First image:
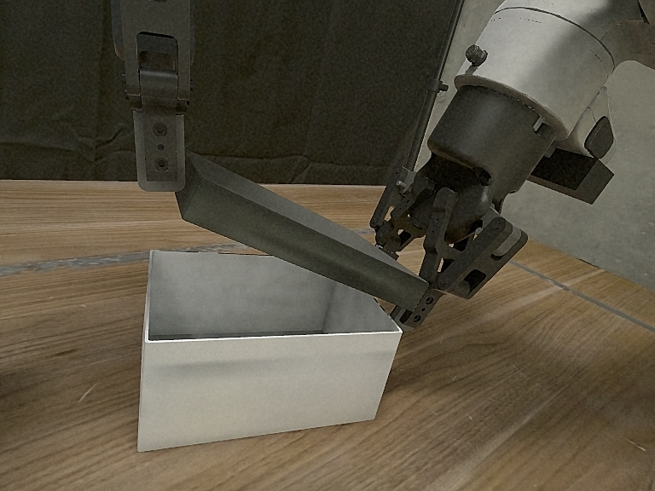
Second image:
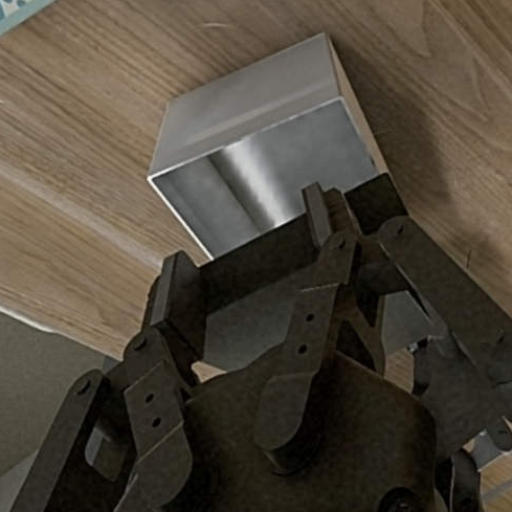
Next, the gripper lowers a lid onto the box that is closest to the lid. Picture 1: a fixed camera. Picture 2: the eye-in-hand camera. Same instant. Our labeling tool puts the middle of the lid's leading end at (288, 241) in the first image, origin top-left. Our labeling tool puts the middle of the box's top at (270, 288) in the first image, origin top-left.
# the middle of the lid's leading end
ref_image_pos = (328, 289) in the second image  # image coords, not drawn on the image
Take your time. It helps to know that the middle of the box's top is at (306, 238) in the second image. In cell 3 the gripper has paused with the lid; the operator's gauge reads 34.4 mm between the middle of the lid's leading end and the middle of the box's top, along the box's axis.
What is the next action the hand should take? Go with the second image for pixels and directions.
Tilt the lid's back end 11° to the left and 17° nearer to the camera, pivoting on its leading end. Move the lid 8.2 mm to the left and 5.6 mm nearer to the camera. Then slide it straight on.
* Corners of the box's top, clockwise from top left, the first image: (149, 249), (342, 258), (404, 332), (144, 343)
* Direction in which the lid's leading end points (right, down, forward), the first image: [-0.47, 0.87, 0.13]
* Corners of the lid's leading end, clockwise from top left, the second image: (145, 293), (388, 169), (445, 287), (290, 366)
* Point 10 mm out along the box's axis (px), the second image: (308, 250)
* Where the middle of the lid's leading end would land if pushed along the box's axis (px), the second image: (321, 243)
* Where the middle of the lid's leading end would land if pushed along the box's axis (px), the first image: (279, 284)
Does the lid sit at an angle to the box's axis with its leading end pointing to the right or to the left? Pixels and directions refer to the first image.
Left
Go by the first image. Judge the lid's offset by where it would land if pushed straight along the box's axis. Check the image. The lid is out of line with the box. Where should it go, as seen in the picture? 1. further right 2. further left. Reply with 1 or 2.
2
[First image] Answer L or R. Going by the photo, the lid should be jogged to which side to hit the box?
L
